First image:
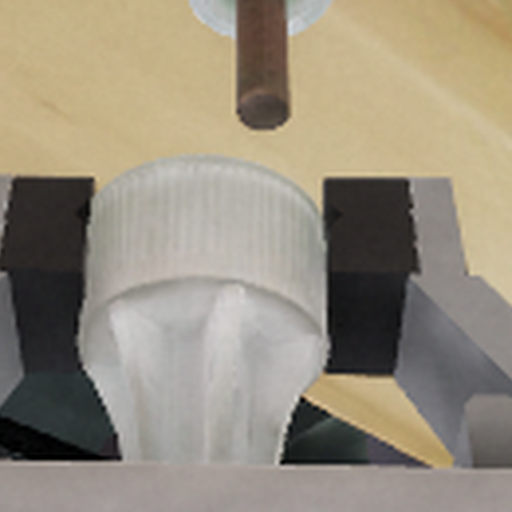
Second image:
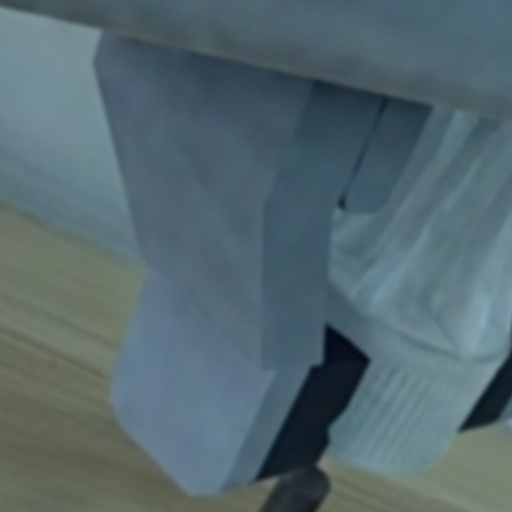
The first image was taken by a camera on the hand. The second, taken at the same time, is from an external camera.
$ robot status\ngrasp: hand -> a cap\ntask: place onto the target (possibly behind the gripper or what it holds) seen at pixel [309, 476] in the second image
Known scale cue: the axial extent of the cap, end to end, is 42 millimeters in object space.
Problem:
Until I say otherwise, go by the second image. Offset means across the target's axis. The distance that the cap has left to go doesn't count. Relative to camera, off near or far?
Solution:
Near
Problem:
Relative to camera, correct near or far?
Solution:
Far
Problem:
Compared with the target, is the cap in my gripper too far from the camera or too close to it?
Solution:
It's too close to the camera.
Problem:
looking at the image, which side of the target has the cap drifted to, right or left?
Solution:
left
